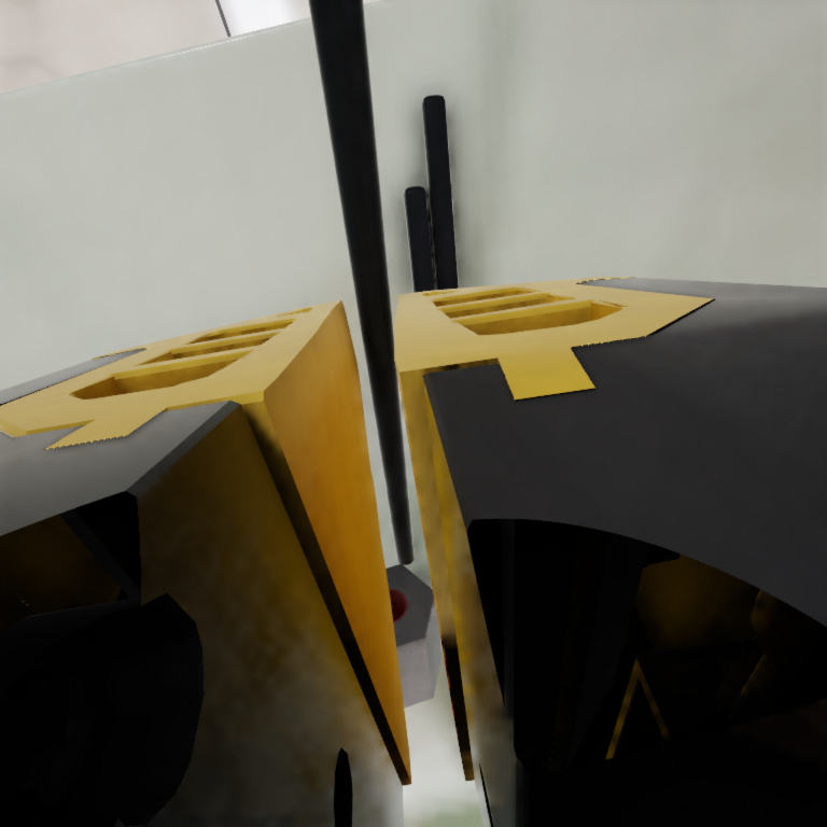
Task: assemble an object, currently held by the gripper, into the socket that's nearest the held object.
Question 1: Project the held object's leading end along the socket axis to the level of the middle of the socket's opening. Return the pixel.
[411, 593]
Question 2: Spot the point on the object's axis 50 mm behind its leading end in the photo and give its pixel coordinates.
[386, 400]
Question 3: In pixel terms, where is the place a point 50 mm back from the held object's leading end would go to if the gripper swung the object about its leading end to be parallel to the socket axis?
[383, 414]
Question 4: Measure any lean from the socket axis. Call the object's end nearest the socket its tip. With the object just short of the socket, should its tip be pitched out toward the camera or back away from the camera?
Back away from the camera
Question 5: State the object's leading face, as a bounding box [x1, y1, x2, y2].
[397, 553, 414, 567]
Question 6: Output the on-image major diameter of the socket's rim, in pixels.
34 px
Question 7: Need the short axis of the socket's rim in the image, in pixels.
31 px
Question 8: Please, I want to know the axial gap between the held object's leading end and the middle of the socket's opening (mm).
16.5 mm
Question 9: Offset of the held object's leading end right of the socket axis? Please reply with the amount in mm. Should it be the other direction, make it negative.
6.5
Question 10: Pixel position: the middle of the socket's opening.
[389, 605]
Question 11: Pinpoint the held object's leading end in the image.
[406, 560]
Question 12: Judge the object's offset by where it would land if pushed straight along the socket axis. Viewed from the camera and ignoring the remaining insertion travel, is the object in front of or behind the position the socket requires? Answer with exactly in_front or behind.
behind
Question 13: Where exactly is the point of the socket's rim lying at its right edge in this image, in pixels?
[405, 602]
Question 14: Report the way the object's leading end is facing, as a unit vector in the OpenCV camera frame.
[0.07, 0.79, 0.61]
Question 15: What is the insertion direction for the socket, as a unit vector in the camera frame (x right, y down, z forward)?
[0.08, 0.73, 0.68]
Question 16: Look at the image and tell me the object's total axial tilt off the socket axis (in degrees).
5 degrees
